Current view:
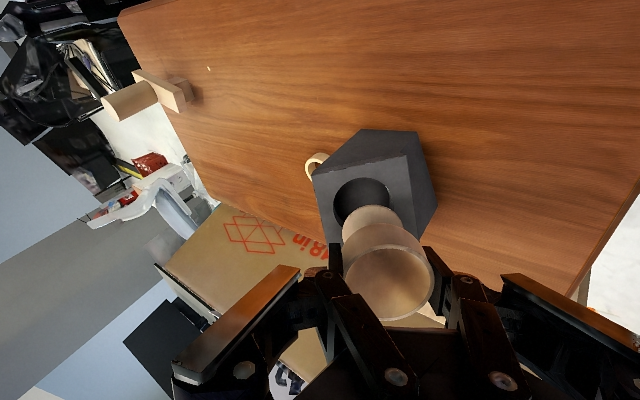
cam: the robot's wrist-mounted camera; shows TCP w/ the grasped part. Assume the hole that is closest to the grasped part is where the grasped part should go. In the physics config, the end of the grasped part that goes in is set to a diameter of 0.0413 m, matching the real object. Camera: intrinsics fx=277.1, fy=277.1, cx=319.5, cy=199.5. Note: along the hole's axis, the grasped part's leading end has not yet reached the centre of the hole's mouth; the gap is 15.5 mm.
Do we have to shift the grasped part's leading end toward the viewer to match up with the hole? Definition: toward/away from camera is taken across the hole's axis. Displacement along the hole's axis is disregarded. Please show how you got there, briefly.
Leading end at x=372, y=231, hole at x=363, y=207
Gap along the axis ≈ 15.5 mm
Pushed straight in, it lands at x=369, y=224
Its miss has a component of 17.9 px away from the viewer
Scale that way ≈ 1.29 px/mm
Offset = 17.9 / 1.29 = 13.9 mm
Answer: Yes
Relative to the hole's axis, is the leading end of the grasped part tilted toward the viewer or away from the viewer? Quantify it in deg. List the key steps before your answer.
If it were straight, the grasped part would be seen about 22° from end-on
It's seen about 28° from end-on
Its rear end leans 28 - 22 = 6° away from the viewer, so its leading end points toward the viewer
Answer: 6° toward
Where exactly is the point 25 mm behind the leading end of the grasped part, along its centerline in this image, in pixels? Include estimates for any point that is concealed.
x=377, y=250
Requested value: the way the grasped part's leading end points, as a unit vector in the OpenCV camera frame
[0.05, -0.36, 0.93]
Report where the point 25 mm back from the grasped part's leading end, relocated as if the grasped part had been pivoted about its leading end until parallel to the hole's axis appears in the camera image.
x=376, y=246
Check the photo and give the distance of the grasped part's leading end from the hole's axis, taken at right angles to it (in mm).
13.9
